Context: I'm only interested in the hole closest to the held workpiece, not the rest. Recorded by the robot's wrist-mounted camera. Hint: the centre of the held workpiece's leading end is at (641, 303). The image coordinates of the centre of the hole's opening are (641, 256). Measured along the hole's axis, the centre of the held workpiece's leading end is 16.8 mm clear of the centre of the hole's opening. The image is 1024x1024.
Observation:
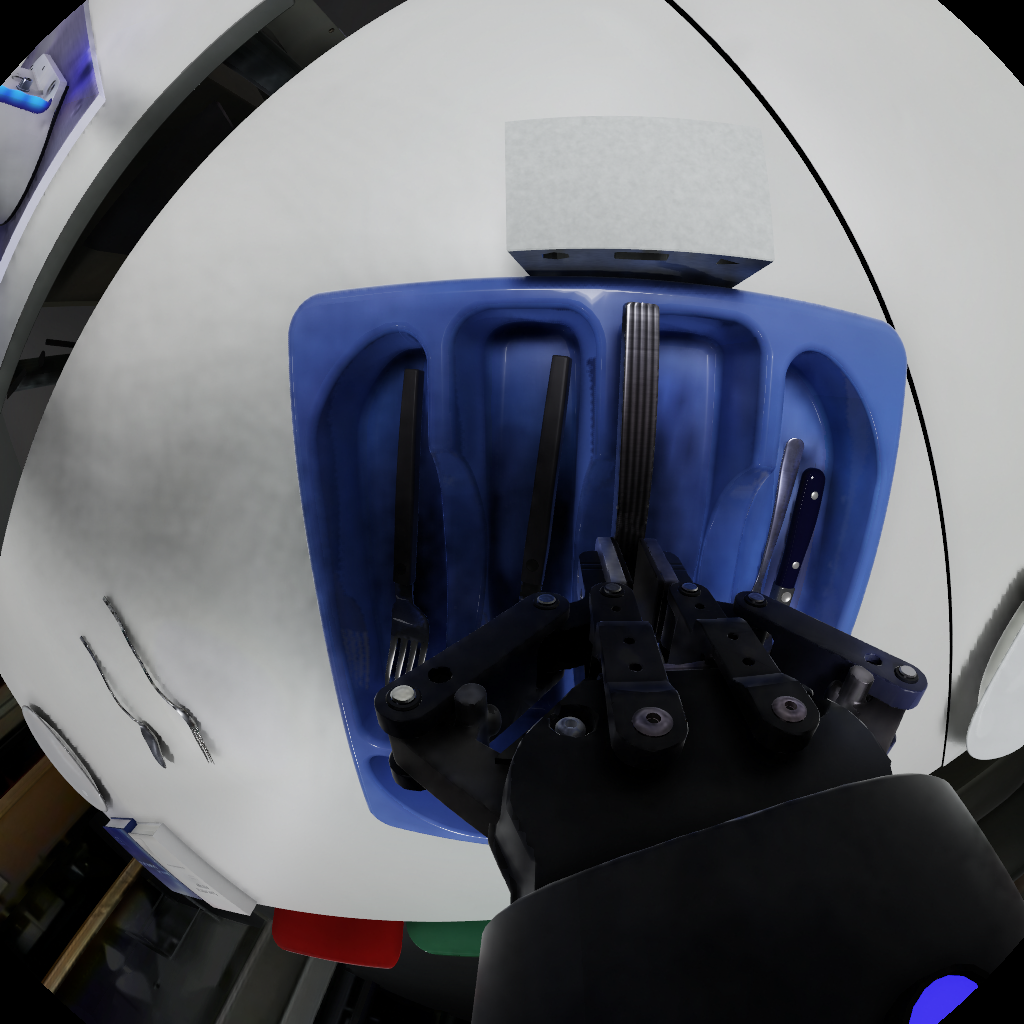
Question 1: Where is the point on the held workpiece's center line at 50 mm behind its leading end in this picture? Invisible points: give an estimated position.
(635, 451)
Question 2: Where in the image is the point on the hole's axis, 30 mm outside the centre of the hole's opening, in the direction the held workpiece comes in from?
(642, 342)
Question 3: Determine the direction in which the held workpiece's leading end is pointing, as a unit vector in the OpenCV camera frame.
[0.00, -0.95, -0.33]
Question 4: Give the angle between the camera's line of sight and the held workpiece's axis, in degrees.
82°
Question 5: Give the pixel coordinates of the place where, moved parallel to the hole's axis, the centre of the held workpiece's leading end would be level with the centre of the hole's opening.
(640, 254)
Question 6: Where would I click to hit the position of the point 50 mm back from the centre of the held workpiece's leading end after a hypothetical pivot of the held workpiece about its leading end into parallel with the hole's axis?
(638, 451)
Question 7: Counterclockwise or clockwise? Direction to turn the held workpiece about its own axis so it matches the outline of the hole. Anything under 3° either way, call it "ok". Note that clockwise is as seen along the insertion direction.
Counterclockwise
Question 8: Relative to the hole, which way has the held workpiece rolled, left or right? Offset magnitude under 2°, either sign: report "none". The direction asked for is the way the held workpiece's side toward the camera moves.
Right
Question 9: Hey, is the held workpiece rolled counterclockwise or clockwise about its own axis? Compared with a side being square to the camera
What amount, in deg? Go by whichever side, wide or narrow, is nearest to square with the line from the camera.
Clockwise, 23°
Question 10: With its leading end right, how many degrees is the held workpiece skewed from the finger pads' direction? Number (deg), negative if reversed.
0
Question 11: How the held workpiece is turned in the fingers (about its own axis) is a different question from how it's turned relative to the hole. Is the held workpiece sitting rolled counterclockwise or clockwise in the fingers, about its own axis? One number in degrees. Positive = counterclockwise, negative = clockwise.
-11
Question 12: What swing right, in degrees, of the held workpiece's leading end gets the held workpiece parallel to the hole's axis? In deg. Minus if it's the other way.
-1
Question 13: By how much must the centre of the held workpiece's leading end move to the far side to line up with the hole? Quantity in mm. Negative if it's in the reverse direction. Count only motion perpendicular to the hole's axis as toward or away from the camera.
2.0
